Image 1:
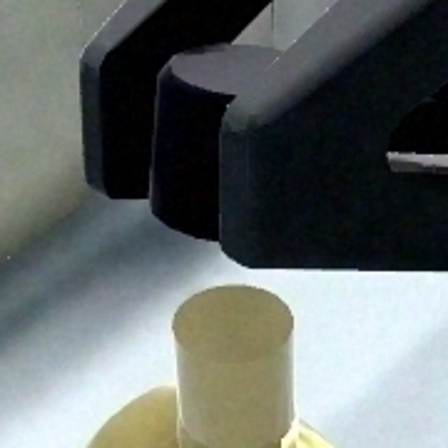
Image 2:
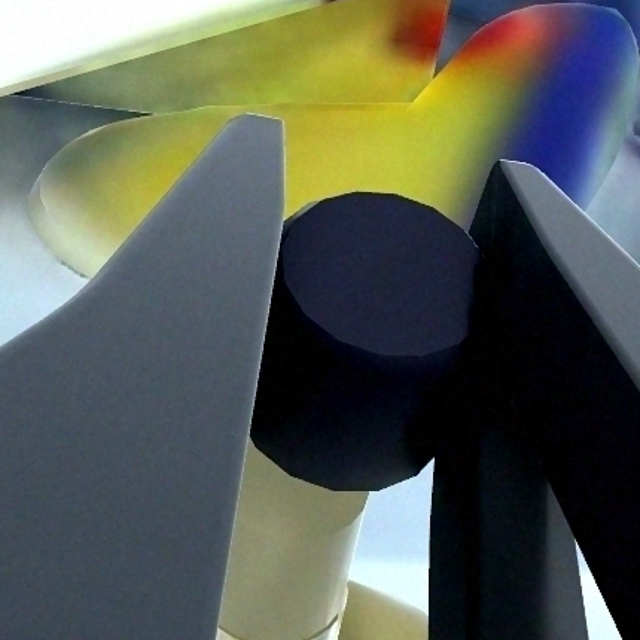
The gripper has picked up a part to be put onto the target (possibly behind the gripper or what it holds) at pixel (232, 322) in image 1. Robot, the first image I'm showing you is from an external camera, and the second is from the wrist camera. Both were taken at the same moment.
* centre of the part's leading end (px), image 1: (230, 212)
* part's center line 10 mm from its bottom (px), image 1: (239, 111)
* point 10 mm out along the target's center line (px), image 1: (227, 239)
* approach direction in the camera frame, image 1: [0.10, 0.79, 0.61]
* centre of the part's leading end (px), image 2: (343, 399)
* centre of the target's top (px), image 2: (292, 480)
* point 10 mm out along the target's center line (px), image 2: (312, 379)
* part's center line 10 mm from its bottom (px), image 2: (374, 309)
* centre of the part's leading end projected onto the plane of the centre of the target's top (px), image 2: (319, 508)
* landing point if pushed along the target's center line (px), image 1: (234, 300)
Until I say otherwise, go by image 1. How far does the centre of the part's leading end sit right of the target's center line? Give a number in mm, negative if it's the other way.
0.3
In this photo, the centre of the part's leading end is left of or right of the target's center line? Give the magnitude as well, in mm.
right, 0.3 mm
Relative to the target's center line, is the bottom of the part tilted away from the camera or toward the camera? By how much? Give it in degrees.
toward, 11 deg
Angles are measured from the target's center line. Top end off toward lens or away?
away
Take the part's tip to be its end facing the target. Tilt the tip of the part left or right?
Right
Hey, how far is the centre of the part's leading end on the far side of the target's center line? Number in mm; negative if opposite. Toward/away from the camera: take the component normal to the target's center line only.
3.2
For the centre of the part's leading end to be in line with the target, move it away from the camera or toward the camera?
toward
